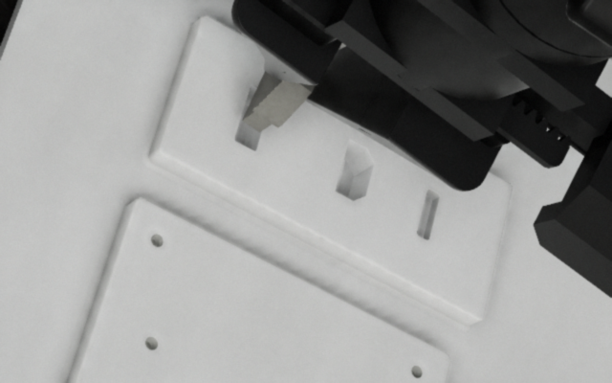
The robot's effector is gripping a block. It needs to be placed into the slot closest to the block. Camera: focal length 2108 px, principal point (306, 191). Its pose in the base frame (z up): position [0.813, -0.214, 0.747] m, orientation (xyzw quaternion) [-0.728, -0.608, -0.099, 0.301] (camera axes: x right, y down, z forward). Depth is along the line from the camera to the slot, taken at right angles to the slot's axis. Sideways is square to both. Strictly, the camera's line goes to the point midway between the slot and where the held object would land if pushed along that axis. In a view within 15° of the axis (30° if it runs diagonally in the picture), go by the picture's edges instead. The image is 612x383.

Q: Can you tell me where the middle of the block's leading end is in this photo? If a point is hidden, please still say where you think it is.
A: (261, 102)
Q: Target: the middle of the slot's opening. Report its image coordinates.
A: (253, 118)
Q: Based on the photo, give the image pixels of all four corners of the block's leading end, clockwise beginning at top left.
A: (264, 72), (281, 84), (259, 132), (241, 120)
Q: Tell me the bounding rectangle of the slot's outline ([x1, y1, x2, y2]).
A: [234, 85, 272, 151]
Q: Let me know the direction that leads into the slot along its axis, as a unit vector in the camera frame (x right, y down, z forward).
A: [-0.51, 0.32, 0.80]
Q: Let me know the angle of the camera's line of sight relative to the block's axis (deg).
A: 37°
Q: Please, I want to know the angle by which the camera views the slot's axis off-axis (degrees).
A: 37°
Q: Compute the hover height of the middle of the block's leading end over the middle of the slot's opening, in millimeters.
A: 4.4 mm
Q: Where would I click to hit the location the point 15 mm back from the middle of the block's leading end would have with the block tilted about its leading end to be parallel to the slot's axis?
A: (287, 84)
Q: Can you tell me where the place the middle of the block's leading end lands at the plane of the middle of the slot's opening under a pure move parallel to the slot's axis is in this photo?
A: (254, 107)
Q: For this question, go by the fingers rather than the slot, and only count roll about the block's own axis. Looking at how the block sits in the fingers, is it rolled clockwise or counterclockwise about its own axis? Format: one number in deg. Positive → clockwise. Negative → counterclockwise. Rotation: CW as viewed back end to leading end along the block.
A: -1
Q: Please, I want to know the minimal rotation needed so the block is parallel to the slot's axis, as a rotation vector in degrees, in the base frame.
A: [0, 0, 0]
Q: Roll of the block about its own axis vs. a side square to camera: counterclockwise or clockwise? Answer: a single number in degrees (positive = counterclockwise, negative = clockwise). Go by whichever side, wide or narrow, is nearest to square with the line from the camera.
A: 25
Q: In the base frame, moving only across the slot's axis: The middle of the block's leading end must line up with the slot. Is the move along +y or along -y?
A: -y
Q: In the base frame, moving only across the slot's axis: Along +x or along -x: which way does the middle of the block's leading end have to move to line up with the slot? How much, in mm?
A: +x, 3.2 mm
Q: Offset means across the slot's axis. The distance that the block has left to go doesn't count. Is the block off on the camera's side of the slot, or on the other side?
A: the other side
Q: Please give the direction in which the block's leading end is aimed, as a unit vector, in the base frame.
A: [-0.01, 0.01, -1.00]
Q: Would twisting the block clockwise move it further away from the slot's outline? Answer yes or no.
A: Yes
